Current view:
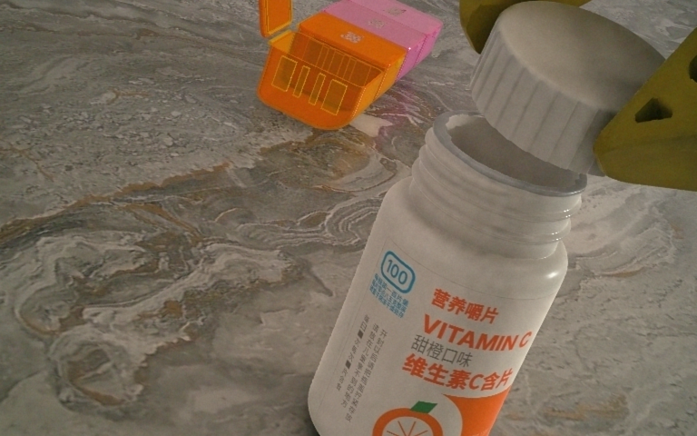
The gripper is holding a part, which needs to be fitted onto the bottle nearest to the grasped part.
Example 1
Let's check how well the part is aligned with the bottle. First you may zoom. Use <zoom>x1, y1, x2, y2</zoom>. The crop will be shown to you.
<zoom>277, 0, 697, 420</zoom>
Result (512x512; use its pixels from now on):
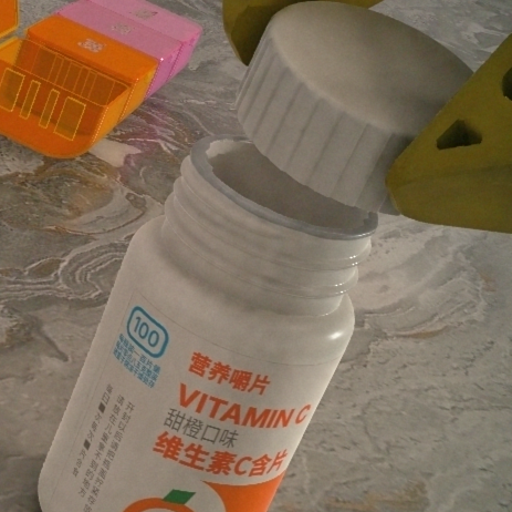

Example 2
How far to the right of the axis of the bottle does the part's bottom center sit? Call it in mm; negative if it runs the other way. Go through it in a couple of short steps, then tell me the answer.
Bottom at (346,138), bottle at (286,182)
Gap along the axis ≈ 11.1 mm
Pushed straight on, it lands at (322,194)
Its miss has a component of 37.3 px right
Scale that way ≈ 5.71 px/mm
Offset = 37.3 / 5.71 = 6.5 mm
Answer: 6.5

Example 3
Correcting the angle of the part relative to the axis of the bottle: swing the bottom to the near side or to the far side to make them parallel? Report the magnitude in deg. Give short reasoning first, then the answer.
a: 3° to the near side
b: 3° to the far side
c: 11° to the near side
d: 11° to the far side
Bottom at (346,138)
10 mm back along its center line: (370,91)
If it were straight, that would be at (370,87)
The difference has a component of 3.1 px to the near side
At about 1.6 px/mm, that's 3.1 / 1.6 = 1.9 mm
Its top leans asin(1.9 / 10) = 11° that way, so its bottom points to the far side
Answer: c

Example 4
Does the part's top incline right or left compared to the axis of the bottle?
Right

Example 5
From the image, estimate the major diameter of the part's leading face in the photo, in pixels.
241 px

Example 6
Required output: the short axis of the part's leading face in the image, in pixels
116 px

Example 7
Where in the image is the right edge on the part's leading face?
(457,190)

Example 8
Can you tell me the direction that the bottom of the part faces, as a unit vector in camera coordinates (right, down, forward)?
[-0.30, 0.74, 0.60]

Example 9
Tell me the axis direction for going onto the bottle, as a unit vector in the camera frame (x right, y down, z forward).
[-0.32, 0.84, 0.43]

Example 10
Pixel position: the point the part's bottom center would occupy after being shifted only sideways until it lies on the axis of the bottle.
(310,126)
